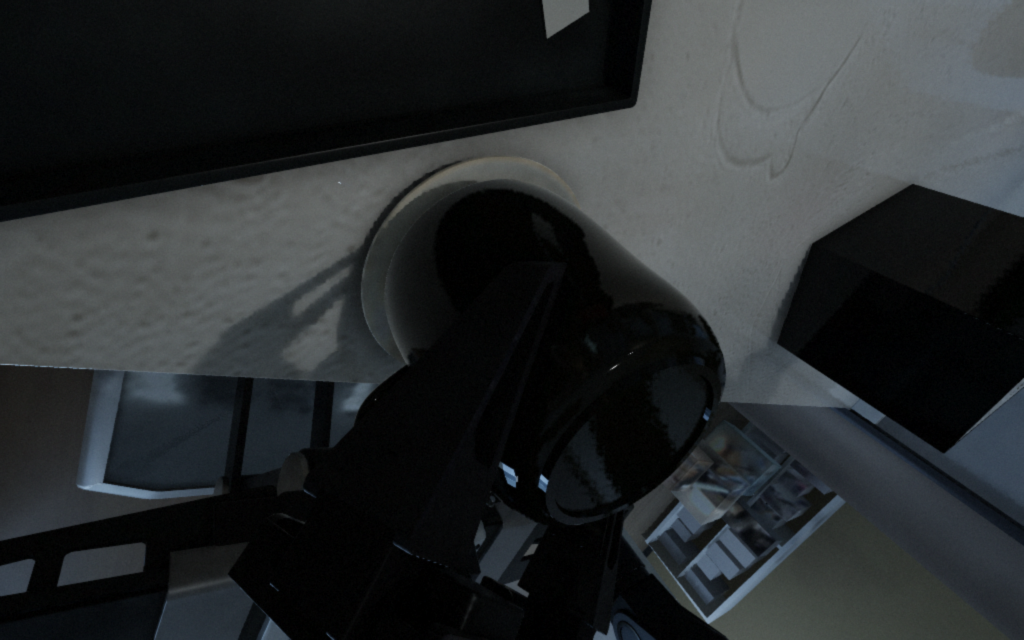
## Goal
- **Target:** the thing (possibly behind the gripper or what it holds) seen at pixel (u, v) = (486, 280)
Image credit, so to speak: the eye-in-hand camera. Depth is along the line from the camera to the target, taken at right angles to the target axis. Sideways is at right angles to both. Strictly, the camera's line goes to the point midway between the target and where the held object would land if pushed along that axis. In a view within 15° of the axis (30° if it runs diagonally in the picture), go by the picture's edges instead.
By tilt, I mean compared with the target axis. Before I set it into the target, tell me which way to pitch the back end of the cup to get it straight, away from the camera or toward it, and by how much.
Away from the camera by 3.4°

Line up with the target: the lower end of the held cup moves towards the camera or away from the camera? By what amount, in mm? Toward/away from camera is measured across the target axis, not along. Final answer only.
15.6 mm away

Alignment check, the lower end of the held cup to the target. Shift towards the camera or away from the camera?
away

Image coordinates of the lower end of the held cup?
(491, 285)

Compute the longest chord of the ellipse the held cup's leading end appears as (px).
215

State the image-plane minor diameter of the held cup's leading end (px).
171

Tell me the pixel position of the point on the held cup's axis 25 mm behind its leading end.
(519, 316)

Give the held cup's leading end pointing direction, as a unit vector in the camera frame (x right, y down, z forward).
[-0.45, -0.52, 0.73]

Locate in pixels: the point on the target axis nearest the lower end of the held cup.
(508, 305)

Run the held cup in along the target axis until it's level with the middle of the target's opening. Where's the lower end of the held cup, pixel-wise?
(469, 260)
